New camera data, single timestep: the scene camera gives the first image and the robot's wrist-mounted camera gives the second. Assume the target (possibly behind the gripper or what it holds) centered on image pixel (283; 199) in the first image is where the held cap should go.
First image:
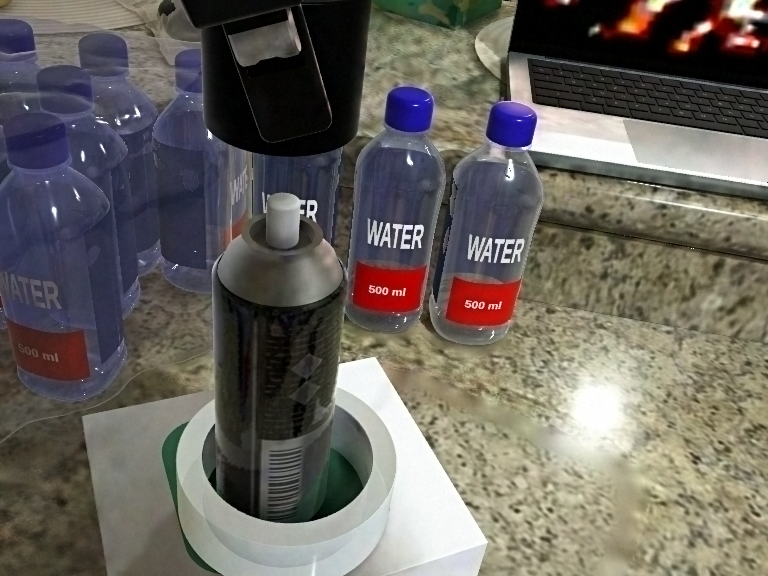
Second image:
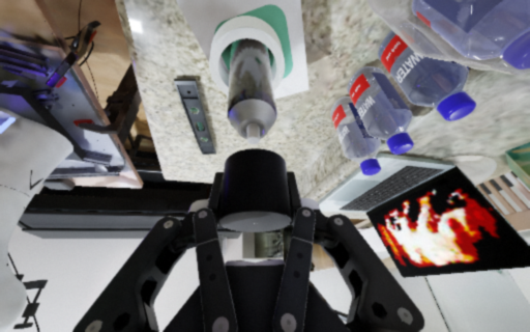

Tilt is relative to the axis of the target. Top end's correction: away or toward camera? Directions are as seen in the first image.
away
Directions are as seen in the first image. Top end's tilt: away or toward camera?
toward
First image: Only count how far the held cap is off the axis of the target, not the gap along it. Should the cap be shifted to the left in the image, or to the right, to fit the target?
It should be shifted to the right.
